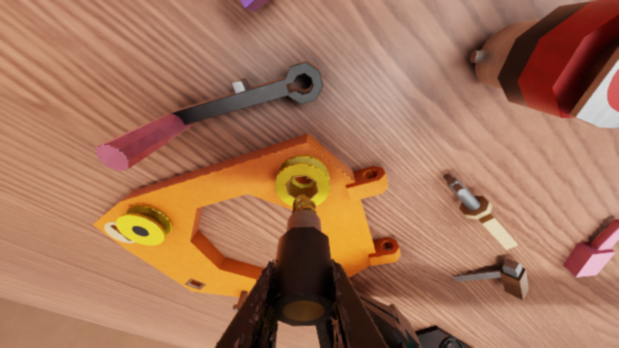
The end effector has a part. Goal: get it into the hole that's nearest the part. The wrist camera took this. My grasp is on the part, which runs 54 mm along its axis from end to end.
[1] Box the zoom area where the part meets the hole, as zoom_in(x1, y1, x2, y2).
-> zoom_in(240, 160, 410, 330)
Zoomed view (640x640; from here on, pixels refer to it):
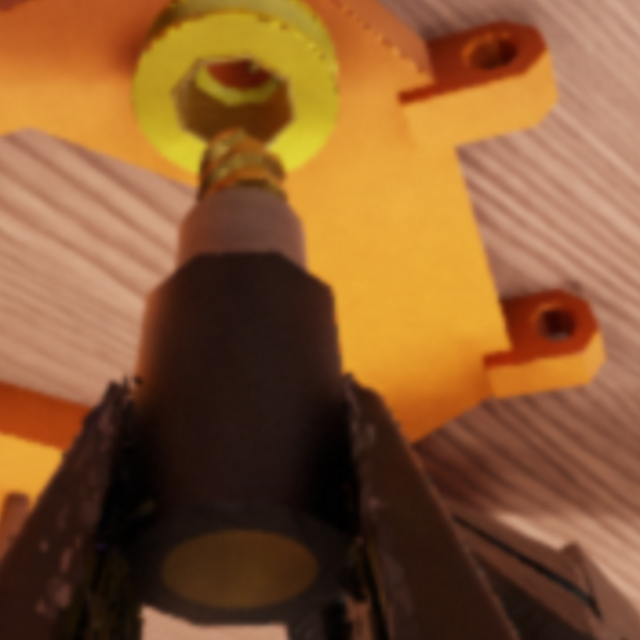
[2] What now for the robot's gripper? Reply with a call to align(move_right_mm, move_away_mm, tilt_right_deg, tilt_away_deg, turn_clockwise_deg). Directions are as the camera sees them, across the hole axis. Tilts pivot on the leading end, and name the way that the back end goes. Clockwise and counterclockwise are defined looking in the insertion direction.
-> align(-1.9, 2.4, -3, 2, 0)
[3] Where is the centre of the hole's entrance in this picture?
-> (234, 106)
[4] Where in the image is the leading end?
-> (242, 156)
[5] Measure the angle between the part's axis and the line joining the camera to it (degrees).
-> 39°
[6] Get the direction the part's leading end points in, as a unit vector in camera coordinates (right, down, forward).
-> [-0.02, -0.52, 0.85]
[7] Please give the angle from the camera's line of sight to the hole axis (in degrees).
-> 38°
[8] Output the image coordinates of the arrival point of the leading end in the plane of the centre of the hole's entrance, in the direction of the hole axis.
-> (247, 96)
